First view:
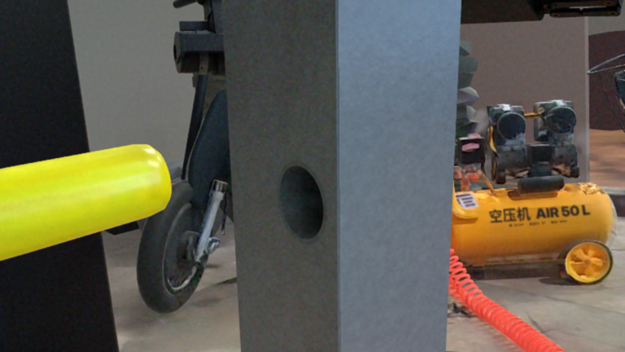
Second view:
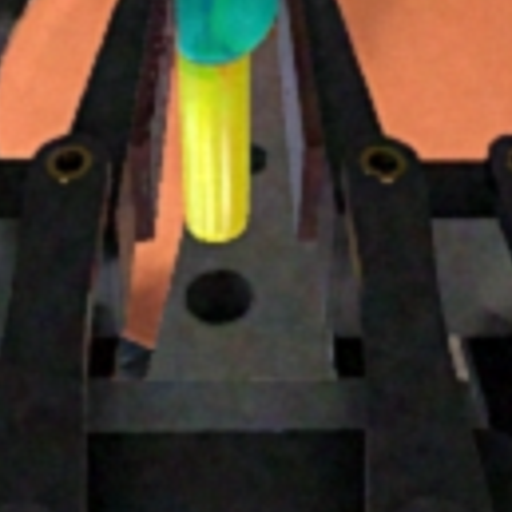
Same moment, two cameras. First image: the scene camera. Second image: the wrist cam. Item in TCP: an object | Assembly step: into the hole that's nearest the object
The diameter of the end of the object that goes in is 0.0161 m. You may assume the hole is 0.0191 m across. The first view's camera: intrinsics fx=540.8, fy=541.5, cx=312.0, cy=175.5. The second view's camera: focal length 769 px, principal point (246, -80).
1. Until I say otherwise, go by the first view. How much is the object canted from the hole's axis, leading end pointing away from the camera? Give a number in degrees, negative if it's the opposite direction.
-1
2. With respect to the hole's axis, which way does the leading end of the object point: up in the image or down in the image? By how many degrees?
4 degrees up
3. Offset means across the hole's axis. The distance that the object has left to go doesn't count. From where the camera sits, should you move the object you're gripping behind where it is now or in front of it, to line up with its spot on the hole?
Behind
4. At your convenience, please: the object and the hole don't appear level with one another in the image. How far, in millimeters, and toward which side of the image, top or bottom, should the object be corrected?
Toward the bottom, 12.5 mm
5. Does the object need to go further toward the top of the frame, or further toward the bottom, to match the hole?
Further toward the bottom
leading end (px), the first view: (163, 175)
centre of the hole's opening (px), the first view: (300, 202)
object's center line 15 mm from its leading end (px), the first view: (92, 192)
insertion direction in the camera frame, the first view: [0.80, -0.16, 0.58]
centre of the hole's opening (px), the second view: (219, 296)
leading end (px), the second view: (217, 229)
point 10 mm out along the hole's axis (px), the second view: (218, 268)
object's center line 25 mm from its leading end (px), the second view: (215, 141)
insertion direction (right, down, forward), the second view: [0.02, 0.94, 0.34]
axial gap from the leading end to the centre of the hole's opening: 34.6 mm
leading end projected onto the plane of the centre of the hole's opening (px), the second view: (221, 333)
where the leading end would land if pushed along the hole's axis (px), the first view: (294, 153)
